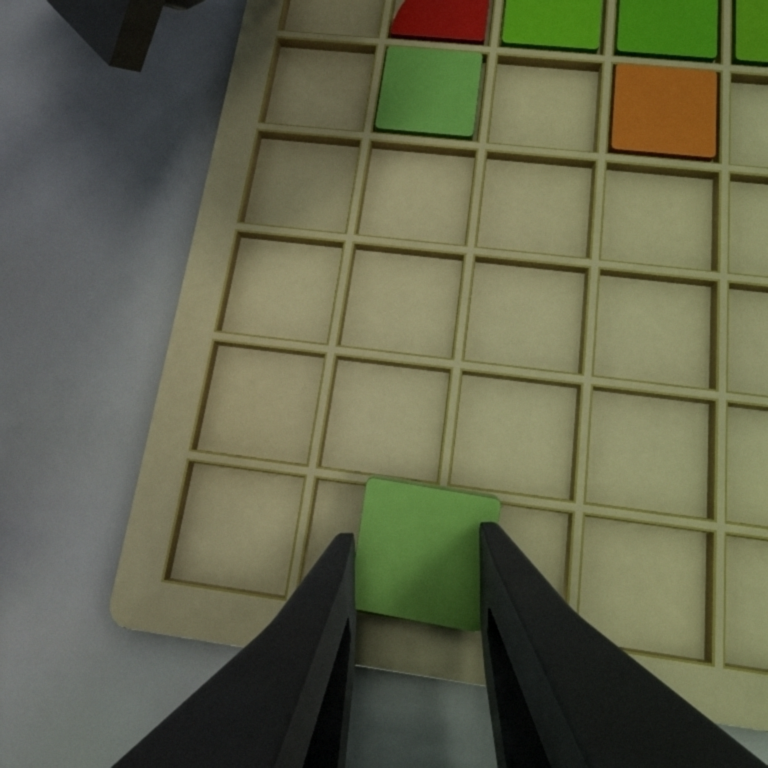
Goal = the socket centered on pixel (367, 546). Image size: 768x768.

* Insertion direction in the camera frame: [0.05, 0.23, 0.97]
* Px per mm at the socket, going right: 4.6
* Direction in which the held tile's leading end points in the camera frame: [0.11, -0.02, 0.99]

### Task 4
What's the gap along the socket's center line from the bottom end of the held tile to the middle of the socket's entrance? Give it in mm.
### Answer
Unclear from nearly end-on: roughly 8 to 23 mm. A side view would settle it.
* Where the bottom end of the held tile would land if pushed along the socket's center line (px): (423, 546)
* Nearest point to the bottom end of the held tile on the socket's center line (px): (361, 548)

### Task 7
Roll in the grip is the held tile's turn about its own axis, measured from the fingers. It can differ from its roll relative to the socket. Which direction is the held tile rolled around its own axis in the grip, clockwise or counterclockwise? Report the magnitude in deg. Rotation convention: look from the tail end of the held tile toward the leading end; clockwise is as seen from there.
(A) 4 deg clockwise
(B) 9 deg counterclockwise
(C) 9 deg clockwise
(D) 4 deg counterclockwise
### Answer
C

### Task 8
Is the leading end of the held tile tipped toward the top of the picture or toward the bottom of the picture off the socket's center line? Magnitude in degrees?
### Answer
15 deg up

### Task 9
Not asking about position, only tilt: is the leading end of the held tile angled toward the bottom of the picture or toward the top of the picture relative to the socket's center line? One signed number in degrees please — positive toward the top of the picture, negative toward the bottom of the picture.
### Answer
15

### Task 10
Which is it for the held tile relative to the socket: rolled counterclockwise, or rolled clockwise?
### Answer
Clockwise

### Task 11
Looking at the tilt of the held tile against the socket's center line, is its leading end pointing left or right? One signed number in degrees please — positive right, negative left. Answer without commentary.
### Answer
3
